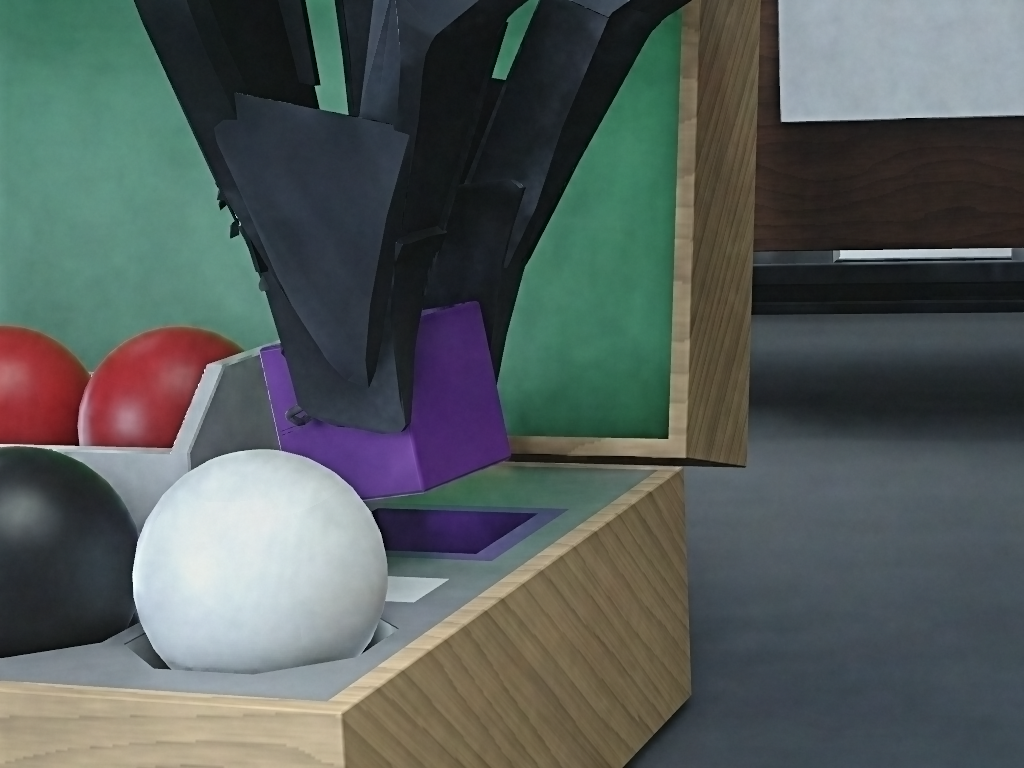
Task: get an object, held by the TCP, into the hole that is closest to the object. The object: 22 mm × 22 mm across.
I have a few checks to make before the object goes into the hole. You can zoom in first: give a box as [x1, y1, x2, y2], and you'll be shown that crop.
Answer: [140, 290, 570, 720]
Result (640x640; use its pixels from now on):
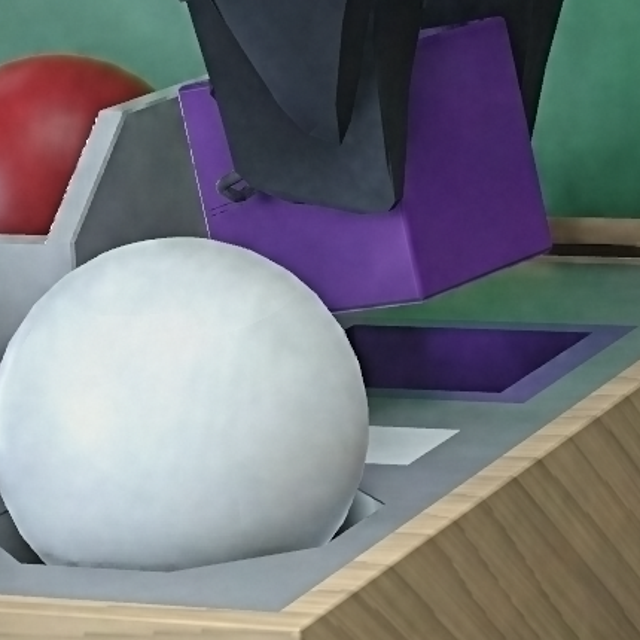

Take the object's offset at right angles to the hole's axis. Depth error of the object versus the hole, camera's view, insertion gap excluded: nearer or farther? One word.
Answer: nearer

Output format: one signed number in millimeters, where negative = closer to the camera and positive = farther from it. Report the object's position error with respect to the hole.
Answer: -12.3

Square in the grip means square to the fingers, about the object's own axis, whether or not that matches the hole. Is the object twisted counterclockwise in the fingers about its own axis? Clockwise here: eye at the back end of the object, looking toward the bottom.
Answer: no

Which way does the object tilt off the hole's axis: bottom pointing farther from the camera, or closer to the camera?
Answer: closer

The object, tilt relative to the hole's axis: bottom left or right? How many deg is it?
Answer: 9° right

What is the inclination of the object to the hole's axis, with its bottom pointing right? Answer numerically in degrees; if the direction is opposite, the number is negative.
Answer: 9

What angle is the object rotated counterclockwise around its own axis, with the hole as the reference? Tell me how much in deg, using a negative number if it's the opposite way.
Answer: -11

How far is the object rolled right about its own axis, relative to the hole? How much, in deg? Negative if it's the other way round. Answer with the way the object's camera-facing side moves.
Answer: -11
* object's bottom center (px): (392, 288)
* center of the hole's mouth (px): (424, 357)
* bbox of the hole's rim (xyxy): [245, 324, 595, 394]
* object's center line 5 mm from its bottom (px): (381, 235)
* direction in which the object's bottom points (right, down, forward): [0.20, 0.98, 0.08]
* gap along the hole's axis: 9.2 mm
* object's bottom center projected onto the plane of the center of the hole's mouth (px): (398, 388)
